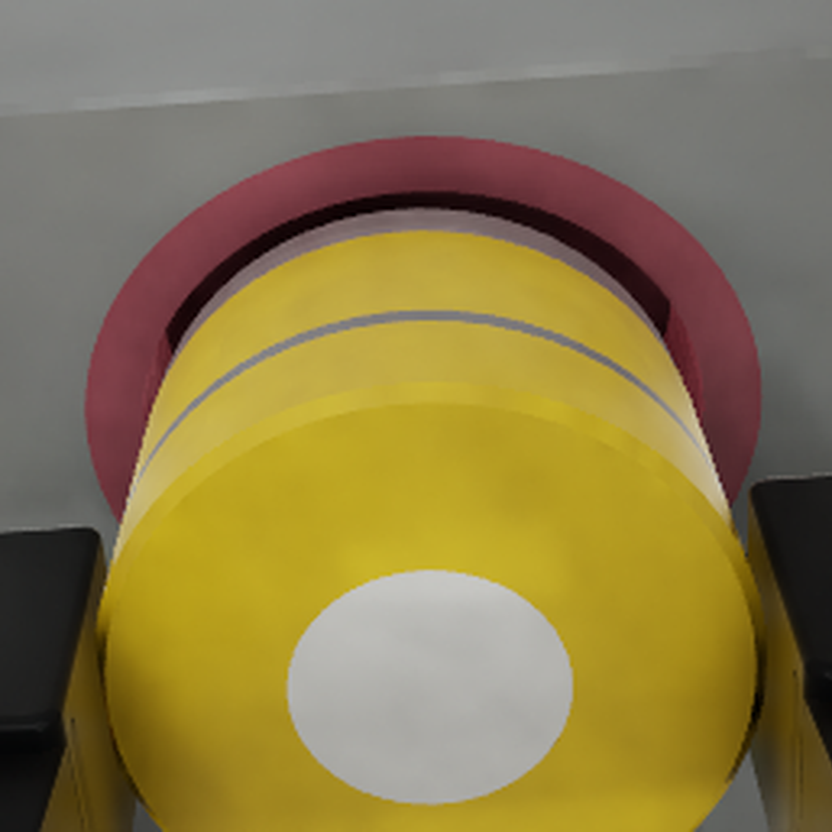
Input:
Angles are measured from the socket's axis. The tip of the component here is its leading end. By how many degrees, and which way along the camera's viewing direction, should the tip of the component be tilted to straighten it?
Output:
11° toward the camera
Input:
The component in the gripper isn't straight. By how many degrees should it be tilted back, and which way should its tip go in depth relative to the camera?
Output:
11°, tip toward the camera
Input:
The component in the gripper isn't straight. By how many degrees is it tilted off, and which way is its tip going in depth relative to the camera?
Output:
11°, tip away from the camera
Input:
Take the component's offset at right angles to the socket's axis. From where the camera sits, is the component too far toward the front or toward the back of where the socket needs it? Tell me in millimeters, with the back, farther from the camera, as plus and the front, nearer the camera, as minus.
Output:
-3.5 mm
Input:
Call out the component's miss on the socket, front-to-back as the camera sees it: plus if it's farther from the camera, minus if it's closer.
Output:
-3.5 mm
